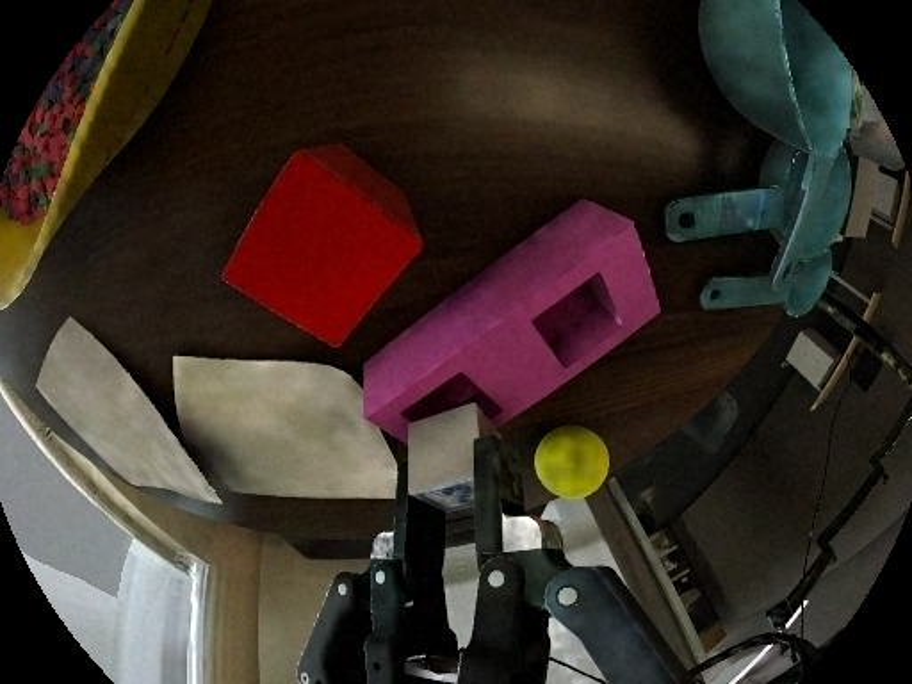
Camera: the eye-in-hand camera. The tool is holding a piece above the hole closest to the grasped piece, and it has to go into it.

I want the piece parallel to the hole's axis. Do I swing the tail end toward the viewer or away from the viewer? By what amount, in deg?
Toward, 7°
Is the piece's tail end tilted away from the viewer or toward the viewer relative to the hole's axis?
Away
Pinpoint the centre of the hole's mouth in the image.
[453, 412]
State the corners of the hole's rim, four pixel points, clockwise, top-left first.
[398, 413], [460, 370], [504, 410], [448, 445]
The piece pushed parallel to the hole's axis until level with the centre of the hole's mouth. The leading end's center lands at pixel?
[455, 423]
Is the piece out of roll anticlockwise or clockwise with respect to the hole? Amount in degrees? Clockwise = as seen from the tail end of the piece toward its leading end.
Clockwise, 10°
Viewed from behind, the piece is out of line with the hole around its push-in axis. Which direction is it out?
Clockwise
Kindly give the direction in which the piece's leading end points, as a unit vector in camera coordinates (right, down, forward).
[-0.09, -0.69, 0.72]
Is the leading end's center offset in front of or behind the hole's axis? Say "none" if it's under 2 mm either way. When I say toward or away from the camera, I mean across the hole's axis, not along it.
Behind
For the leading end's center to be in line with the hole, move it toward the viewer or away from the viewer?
Toward
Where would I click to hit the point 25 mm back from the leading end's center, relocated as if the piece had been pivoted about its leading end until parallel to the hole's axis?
[471, 484]
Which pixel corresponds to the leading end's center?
[456, 429]
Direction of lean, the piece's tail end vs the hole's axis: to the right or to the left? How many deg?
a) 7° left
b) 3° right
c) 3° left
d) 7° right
a
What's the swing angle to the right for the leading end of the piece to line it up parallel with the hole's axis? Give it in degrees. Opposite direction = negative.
-7
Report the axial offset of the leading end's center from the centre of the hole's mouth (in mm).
3.1 mm
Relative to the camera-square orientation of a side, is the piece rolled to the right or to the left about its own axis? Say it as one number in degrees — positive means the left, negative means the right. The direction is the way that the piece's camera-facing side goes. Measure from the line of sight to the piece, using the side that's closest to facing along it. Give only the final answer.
22
